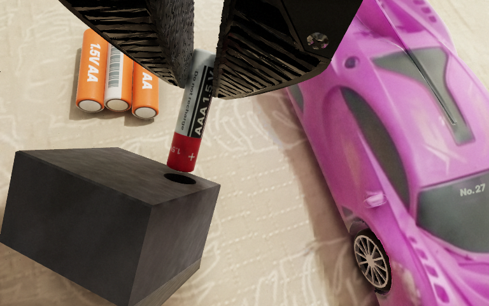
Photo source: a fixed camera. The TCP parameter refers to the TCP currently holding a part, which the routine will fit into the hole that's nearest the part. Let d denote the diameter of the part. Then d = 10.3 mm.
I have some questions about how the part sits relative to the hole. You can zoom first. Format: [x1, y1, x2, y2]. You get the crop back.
[130, 90, 260, 220]
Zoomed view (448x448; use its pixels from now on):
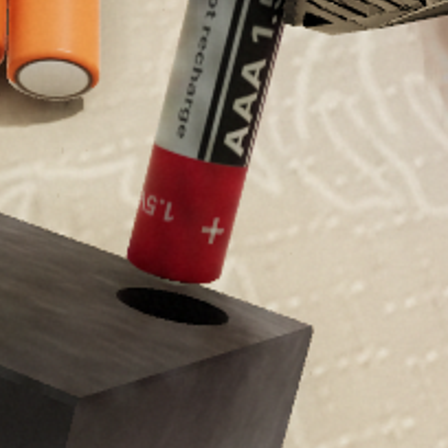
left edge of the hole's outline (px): [115, 292]
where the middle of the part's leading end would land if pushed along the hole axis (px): [166, 293]
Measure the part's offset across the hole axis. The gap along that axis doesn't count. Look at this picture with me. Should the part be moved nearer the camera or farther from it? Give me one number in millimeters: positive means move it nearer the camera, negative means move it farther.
+4.6 mm
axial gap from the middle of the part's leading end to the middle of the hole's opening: 1.6 mm
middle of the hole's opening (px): [173, 306]
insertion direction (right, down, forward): [-0.26, 0.96, 0.13]
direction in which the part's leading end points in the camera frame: [-0.26, 0.95, 0.15]
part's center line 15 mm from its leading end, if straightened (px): [204, 145]
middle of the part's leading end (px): [170, 279]
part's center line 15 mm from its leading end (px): [203, 145]
